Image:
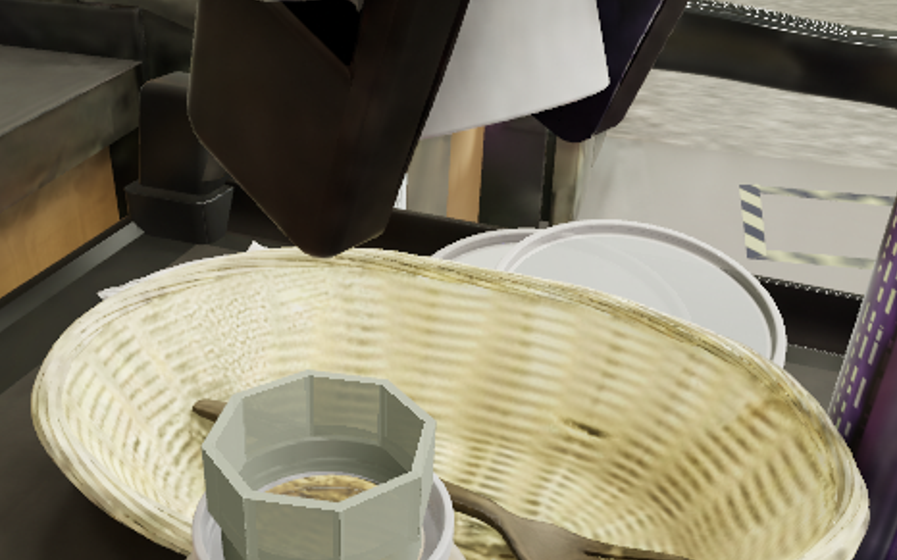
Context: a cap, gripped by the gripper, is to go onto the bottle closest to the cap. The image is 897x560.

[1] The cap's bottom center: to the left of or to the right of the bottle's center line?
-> Right
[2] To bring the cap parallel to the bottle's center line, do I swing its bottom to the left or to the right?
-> Left
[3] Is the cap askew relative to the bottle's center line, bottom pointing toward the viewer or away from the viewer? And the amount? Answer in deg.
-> Toward, 15.0°
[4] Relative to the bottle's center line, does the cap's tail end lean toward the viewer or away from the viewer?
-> Away
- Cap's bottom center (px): [441, 118]
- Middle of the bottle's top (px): [321, 432]
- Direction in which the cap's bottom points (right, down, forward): [0.20, 0.94, 0.29]
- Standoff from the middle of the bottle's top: 4.0 cm
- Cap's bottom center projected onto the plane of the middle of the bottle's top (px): [427, 435]
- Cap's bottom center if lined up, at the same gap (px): [311, 113]
